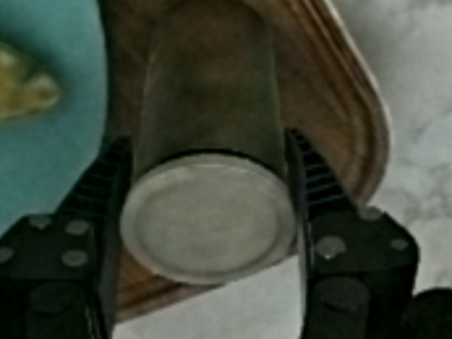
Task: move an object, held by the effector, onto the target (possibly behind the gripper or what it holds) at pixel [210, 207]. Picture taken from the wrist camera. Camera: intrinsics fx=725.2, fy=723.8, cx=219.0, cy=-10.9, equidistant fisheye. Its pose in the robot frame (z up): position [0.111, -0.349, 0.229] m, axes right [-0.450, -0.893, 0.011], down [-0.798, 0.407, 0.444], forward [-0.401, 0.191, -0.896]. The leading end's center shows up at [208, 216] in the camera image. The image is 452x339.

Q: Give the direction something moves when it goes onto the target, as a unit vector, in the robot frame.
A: [0.00, 0.00, -1.00]
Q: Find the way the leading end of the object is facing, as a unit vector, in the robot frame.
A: [0.03, -0.02, -1.00]
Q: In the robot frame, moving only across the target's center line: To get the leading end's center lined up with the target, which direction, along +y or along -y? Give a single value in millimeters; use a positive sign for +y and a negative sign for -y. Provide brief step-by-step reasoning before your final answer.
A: Move right ≈ 0.5 mm, along [-0.46, -0.89, 0.00]
Move to the far side ≈ -0.5 mm, along [-0.89, 0.46, 0.00]
y: 0.5 × -0.89 + -0.5 × 0.46 = -0.7 mm
Answer: -0.7
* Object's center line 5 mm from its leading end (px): [208, 231]
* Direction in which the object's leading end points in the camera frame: [-0.01, -0.47, 0.88]
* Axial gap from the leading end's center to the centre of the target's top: 2.8 mm
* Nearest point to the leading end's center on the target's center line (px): [210, 215]
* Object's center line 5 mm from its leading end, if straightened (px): [208, 231]
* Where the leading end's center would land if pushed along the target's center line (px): [208, 208]
